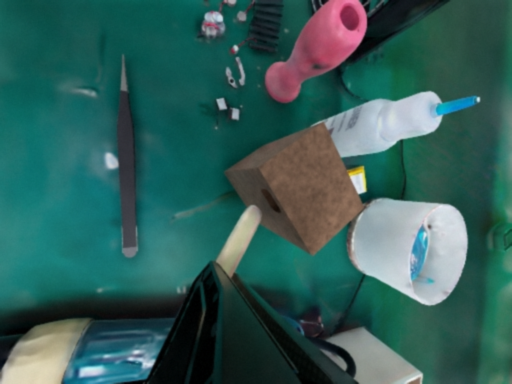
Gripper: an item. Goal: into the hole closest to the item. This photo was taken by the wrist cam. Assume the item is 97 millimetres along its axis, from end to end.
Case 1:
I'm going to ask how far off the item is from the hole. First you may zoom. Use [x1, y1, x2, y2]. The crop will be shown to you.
[190, 160, 330, 300]
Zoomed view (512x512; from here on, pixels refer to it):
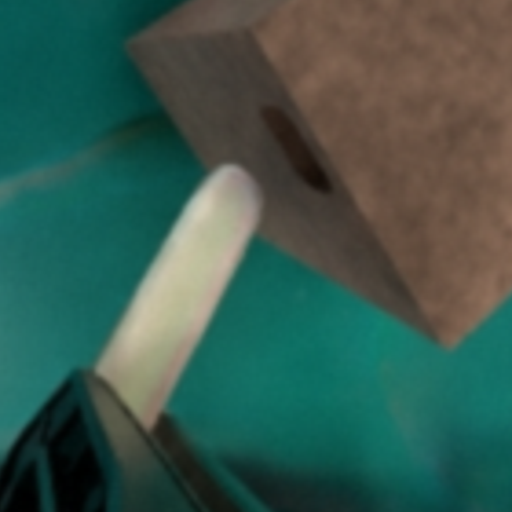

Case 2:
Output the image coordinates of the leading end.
(243, 174)

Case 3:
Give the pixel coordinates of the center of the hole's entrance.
(295, 149)

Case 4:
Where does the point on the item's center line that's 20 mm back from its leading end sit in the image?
(172, 299)

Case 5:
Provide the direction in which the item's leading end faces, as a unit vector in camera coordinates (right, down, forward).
[0.47, -0.81, 0.34]

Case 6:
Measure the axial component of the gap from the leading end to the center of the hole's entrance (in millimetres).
7.3

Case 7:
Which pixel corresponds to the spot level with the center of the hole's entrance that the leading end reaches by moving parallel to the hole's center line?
(282, 144)

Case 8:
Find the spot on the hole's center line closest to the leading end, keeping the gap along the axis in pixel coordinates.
(255, 180)

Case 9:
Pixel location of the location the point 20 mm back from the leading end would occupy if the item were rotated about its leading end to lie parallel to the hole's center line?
(129, 261)

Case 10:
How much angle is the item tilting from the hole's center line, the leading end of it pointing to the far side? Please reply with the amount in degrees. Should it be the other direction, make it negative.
5

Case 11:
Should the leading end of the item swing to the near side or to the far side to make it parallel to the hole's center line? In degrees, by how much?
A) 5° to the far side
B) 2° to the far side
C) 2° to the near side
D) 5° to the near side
D

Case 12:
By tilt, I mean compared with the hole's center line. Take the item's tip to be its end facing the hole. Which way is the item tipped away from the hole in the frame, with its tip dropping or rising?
rising

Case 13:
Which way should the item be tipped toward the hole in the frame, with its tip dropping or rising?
dropping

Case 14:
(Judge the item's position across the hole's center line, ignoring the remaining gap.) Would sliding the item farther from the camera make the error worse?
Yes

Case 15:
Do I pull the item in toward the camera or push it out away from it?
Pull it in toward the camera, 3.7 mm.
